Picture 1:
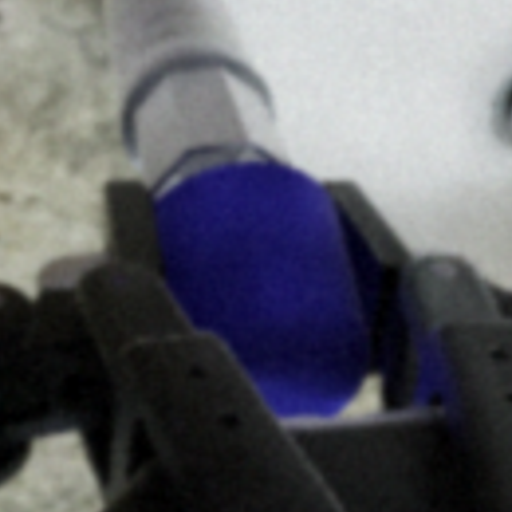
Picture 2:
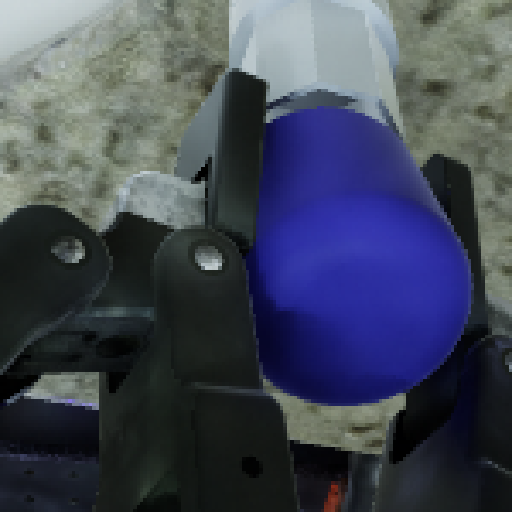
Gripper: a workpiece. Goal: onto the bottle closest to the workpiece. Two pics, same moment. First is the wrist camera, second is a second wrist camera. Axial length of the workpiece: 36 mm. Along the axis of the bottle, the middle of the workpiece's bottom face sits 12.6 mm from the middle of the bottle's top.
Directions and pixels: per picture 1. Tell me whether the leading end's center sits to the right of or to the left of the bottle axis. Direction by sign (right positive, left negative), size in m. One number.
+0.0012
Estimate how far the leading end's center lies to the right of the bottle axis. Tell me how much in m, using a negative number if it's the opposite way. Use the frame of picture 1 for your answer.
+0.0012
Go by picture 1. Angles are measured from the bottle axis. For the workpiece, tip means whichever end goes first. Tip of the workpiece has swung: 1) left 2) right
2
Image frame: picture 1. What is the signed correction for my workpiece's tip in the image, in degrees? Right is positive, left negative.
-6°
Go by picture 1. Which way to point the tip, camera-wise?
Away from the camera.
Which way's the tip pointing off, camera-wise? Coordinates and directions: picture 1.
Toward the camera.
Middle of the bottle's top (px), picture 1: [223, 207]
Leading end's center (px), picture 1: [238, 235]
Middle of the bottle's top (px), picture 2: [323, 152]
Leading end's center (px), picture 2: [318, 204]
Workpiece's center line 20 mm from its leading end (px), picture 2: [340, 265]
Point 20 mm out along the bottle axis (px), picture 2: [329, 223]
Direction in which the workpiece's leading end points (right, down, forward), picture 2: [-0.15, -0.42, 0.89]
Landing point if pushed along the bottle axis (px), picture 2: [315, 161]
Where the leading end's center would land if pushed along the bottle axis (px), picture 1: [226, 197]
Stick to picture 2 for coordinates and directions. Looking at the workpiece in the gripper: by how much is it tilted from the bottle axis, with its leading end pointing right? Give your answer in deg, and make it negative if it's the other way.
-8
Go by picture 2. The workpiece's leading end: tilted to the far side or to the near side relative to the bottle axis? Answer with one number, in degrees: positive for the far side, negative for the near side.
+10
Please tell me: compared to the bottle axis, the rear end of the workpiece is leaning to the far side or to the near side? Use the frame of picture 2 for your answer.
Near side
